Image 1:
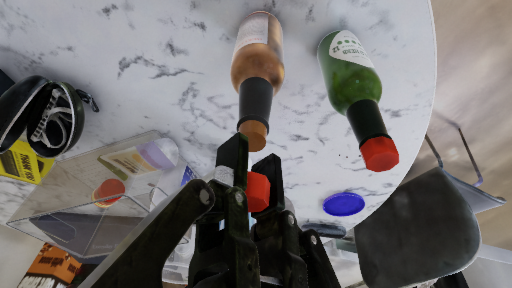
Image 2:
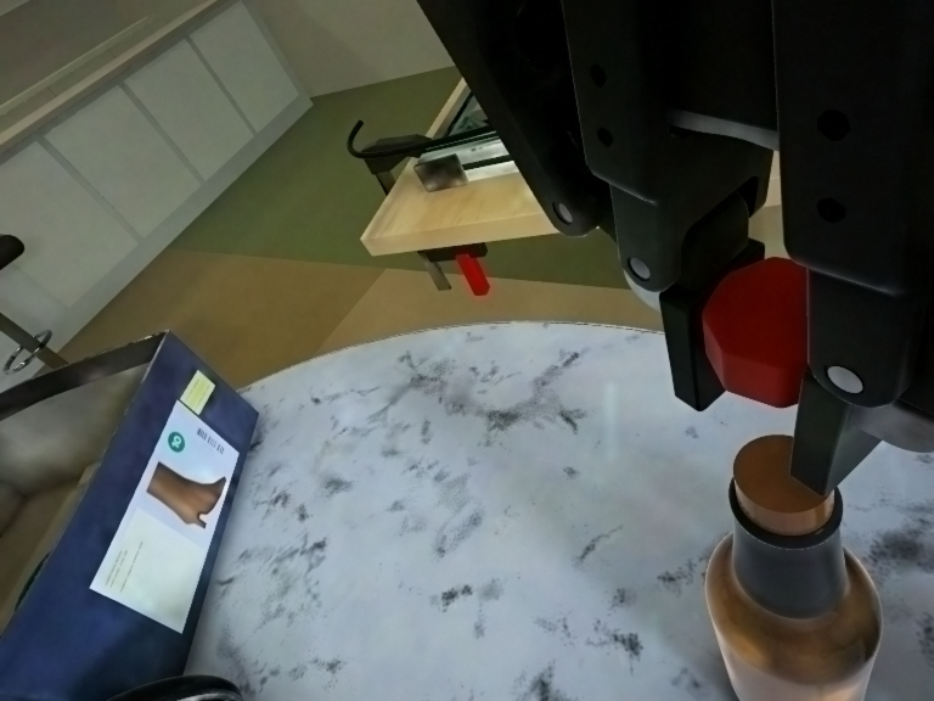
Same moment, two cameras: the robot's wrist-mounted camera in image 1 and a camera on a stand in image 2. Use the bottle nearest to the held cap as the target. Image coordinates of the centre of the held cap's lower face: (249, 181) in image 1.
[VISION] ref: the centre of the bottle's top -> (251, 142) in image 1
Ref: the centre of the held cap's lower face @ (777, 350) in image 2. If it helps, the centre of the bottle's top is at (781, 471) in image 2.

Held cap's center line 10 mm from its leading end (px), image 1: (247, 197)
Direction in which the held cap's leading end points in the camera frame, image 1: [0.04, -0.80, 0.60]
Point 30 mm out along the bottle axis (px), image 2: (778, 390)
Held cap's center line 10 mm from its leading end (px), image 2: (777, 319)
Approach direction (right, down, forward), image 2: [0.39, 0.66, 0.64]
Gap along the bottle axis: 36.7 mm
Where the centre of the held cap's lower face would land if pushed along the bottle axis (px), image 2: (781, 455)
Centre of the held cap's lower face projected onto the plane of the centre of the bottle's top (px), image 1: (252, 138)
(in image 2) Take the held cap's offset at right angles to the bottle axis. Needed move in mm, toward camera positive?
4.3 mm
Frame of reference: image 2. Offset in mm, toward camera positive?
-4.3 mm
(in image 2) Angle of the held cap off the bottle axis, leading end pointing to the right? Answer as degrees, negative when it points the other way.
-1
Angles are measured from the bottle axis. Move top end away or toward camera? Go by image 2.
away
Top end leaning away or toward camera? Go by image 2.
toward
